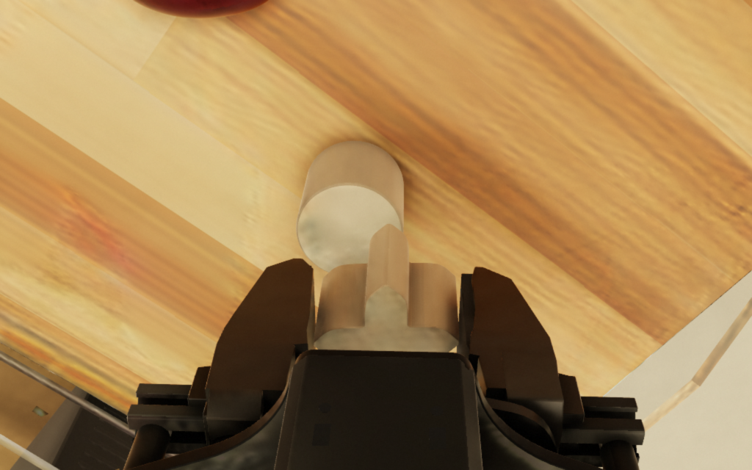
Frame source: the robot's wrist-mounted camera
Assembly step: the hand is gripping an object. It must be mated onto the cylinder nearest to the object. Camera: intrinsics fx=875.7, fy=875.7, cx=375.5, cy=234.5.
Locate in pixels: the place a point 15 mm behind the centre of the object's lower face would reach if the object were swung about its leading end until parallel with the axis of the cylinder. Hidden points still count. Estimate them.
(387, 311)
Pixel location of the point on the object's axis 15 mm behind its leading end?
(387, 316)
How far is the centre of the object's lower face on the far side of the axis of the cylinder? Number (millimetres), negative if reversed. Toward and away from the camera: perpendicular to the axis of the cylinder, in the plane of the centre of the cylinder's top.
2.3
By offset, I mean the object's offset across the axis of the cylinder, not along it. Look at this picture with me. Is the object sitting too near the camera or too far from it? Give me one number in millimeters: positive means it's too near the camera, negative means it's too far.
-2.3 mm
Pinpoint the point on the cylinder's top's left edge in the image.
(295, 228)
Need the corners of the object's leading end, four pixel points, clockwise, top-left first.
(319, 279), (389, 220), (458, 277), (388, 331)
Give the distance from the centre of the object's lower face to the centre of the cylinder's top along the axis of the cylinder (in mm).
18.2
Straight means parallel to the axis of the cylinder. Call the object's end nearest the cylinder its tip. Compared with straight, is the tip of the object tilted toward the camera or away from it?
The tip is tilted 6° toward the camera.
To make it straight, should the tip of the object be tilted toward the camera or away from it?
The tip should be tilted 6° away from the camera.
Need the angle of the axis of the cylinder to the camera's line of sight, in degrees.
29
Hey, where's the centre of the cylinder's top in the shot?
(349, 232)
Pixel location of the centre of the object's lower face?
(388, 278)
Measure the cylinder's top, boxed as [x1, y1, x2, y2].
[295, 183, 403, 278]
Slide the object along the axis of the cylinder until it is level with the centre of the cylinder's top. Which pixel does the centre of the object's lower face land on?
(389, 243)
